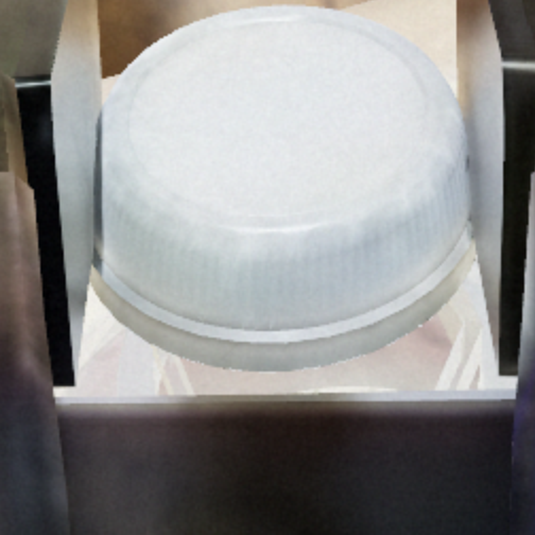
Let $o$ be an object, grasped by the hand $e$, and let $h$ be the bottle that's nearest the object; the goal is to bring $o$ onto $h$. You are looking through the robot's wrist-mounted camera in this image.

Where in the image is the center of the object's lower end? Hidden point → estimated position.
(279, 225)

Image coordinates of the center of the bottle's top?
(312, 323)

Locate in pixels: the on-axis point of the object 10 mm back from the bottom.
(275, 127)

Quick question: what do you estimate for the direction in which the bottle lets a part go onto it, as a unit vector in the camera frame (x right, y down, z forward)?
[0.11, 0.51, 0.86]

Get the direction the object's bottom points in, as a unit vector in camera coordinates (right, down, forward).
[0.07, 0.75, 0.66]

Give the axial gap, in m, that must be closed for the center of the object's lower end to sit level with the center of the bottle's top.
0.0049 m

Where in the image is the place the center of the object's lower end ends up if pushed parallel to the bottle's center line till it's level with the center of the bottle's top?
(282, 254)

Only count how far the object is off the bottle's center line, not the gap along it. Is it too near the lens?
No

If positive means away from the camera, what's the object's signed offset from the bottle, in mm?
+6.0 mm

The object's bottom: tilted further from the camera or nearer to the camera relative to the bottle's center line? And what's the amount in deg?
17.7° nearer

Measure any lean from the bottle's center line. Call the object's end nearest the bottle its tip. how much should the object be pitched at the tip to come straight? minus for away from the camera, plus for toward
-17.7°
